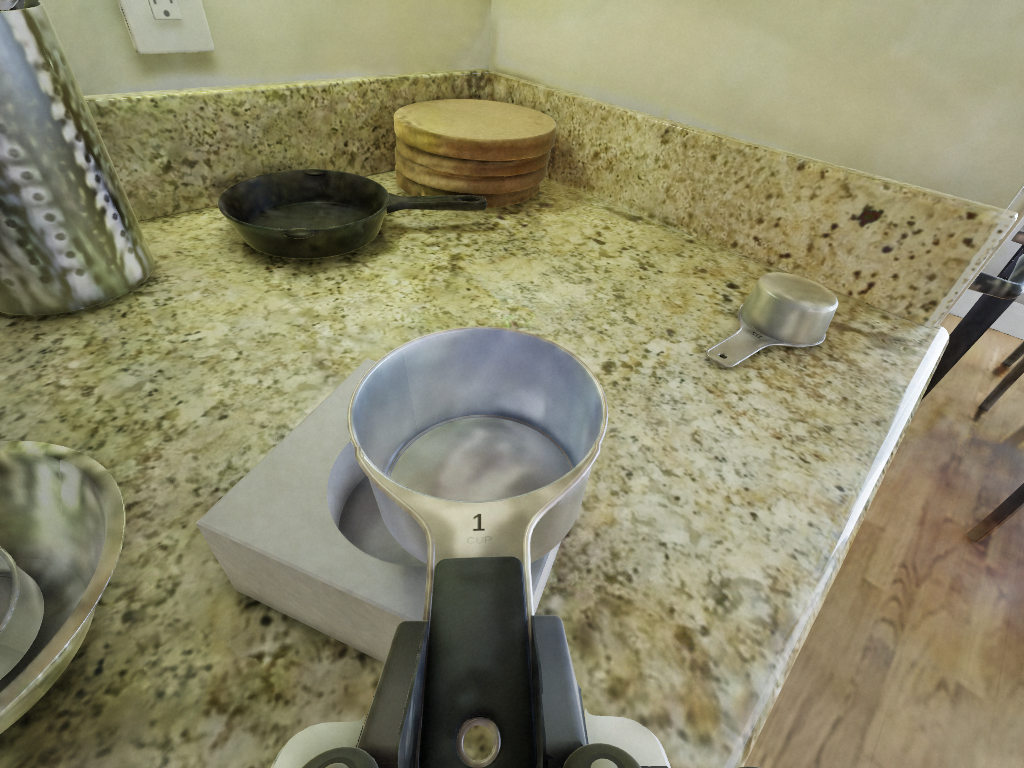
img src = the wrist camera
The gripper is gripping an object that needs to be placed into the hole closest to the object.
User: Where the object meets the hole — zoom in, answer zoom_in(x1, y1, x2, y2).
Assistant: zoom_in(230, 268, 730, 768)
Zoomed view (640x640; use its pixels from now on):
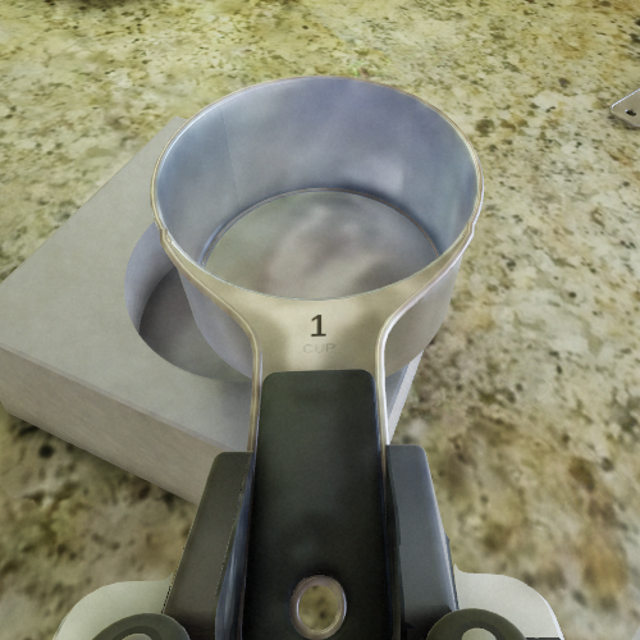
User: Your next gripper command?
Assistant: Swing the object's upper end 3° to the right, pivoting on its leading end. Move the object 22.0 mm to the left and 14.9 mm away from the viewer. Then push it straight in.
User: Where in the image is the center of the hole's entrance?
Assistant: [254, 266]
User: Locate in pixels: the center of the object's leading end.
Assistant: [322, 275]
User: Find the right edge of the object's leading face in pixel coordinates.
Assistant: [446, 269]
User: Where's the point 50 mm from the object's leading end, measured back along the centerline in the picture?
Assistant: [318, 156]
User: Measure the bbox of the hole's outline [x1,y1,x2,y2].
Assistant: [124, 180, 376, 381]
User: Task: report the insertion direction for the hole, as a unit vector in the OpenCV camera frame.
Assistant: [-0.08, 0.75, 0.66]
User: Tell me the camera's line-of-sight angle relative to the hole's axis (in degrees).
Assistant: 38°
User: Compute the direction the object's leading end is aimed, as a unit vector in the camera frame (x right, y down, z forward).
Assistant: [-0.02, 0.76, 0.65]
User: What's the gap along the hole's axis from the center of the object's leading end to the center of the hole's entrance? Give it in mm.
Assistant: 13.6 mm
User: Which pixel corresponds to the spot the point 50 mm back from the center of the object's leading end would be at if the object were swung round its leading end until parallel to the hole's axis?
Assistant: [329, 157]
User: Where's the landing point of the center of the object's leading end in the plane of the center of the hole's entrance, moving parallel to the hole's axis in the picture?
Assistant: [320, 301]
